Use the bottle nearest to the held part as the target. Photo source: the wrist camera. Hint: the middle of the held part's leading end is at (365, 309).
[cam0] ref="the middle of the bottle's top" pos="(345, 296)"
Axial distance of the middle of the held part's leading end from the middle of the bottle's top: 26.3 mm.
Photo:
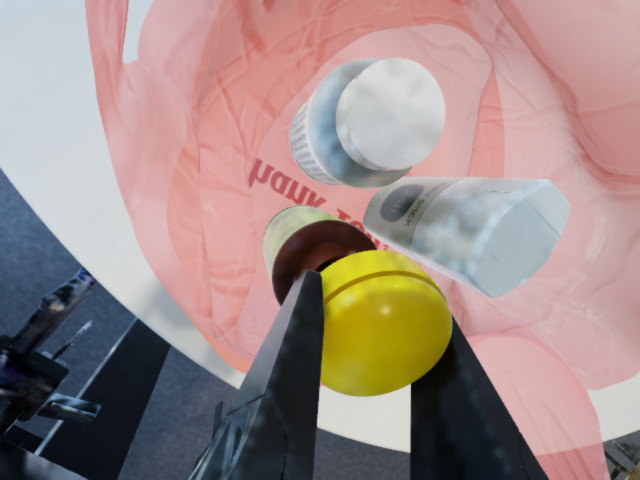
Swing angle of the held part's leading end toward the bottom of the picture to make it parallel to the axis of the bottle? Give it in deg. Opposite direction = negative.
17
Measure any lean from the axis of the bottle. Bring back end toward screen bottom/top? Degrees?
Toward screen top, 17°
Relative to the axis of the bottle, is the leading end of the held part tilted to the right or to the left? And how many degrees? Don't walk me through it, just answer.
1 degree right
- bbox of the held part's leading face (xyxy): [298, 250, 430, 359]
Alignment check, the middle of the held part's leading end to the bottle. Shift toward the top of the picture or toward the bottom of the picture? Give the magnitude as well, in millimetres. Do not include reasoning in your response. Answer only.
5.4 mm down
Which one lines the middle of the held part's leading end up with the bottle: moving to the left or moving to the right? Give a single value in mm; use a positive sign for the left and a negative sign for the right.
-1.5
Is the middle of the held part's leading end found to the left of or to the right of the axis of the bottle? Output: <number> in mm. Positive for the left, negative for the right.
1.5
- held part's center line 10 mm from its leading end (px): (377, 333)
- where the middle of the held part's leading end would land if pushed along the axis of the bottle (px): (341, 282)
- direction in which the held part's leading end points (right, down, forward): [-0.19, -0.46, 0.87]
